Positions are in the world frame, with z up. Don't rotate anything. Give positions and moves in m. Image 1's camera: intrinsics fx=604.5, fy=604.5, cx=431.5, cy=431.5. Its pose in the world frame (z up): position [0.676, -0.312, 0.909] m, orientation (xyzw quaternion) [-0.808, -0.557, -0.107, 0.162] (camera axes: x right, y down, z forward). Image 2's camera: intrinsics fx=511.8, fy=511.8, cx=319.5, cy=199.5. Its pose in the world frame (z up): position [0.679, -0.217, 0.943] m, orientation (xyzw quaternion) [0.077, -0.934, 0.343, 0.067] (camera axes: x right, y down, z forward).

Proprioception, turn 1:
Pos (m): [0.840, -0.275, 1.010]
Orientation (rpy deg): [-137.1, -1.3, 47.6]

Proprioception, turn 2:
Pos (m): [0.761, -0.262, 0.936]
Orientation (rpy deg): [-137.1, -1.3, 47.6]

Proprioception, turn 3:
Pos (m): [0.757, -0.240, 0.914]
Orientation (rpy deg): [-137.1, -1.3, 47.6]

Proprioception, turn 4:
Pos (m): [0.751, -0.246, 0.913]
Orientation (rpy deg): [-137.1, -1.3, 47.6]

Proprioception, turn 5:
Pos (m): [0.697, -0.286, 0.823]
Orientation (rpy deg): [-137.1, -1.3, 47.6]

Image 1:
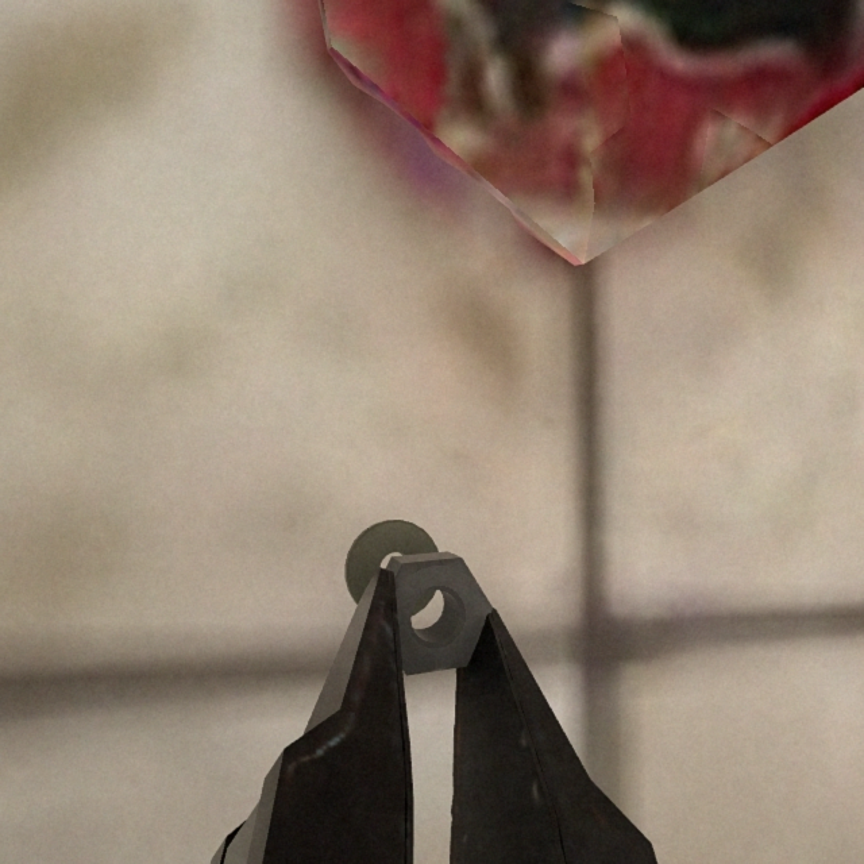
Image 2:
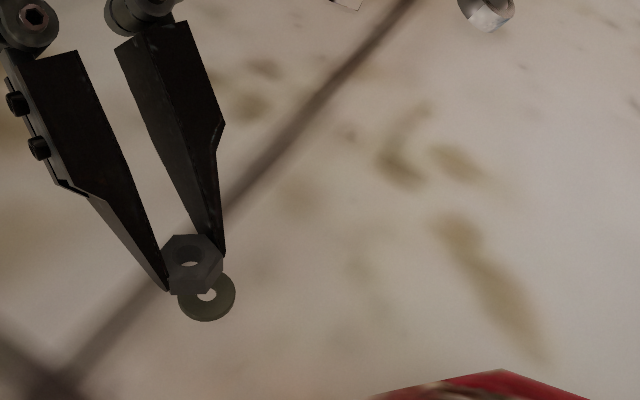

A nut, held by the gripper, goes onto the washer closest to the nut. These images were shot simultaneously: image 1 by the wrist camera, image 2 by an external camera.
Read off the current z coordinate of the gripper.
0.823
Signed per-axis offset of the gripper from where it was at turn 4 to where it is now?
[-0.054, -0.040, -0.090]
